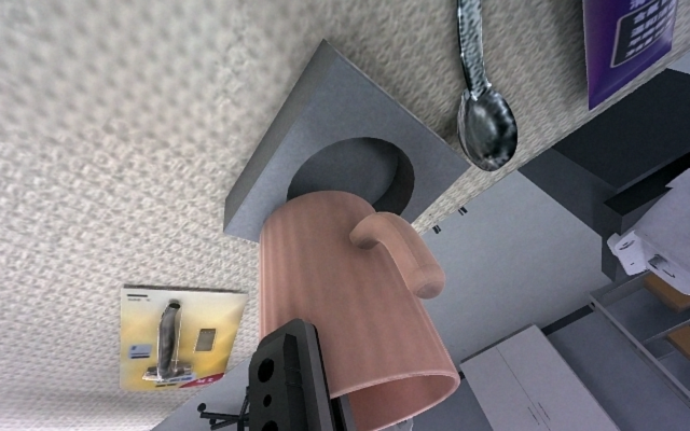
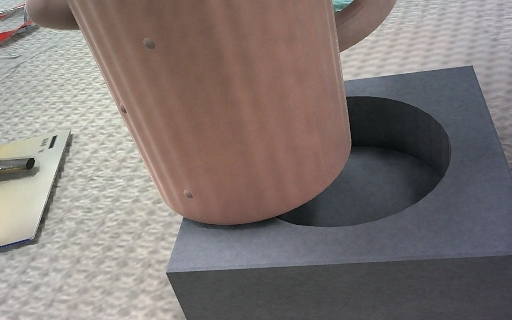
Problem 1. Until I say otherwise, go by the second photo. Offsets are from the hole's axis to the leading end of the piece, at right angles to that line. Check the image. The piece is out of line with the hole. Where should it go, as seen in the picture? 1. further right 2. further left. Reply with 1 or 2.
1
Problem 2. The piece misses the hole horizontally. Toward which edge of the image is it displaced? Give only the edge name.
left
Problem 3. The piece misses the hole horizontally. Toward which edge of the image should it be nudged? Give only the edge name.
right
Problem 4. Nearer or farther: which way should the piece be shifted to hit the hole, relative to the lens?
Nearer
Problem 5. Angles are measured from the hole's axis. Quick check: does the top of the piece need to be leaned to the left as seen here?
No.
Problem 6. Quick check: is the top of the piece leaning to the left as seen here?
Yes.
